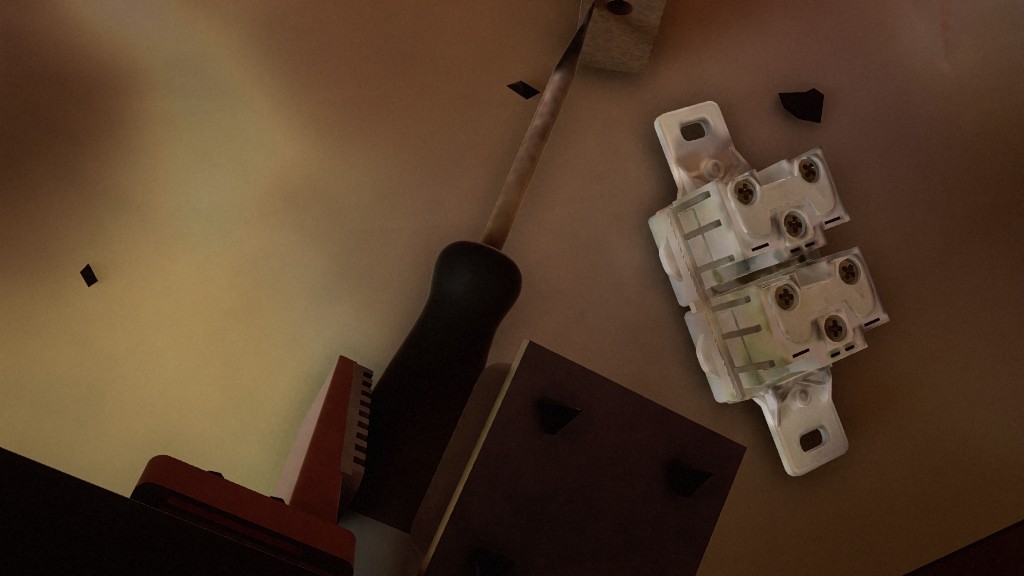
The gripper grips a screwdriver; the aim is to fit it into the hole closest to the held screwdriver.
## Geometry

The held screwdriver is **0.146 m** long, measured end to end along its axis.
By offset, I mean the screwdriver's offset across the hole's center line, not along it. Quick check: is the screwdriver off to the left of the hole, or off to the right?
It's off to the left.

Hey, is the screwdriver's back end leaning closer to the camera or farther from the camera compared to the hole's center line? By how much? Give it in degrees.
2° closer

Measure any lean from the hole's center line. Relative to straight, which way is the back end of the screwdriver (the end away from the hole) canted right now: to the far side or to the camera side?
Camera side

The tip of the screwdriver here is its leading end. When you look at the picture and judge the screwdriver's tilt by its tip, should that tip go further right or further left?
The tip should go further left.

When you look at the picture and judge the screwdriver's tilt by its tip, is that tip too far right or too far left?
The tip is too far right.

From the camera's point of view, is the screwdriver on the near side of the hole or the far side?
The near side.

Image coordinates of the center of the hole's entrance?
[619, 7]

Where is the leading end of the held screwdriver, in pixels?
[594, 2]

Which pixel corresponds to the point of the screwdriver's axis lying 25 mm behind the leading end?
[554, 97]

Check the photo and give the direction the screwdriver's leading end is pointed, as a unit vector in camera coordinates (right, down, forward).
[0.37, -0.89, 0.27]

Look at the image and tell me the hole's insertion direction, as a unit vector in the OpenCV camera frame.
[0.17, -0.95, 0.25]

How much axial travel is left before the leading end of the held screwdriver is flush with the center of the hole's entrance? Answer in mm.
1 mm

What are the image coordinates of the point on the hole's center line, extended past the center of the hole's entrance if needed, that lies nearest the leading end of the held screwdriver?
[619, 10]

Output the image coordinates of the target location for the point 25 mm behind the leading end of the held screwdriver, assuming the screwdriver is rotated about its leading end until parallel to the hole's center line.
[576, 105]

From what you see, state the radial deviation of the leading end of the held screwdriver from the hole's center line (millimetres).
6
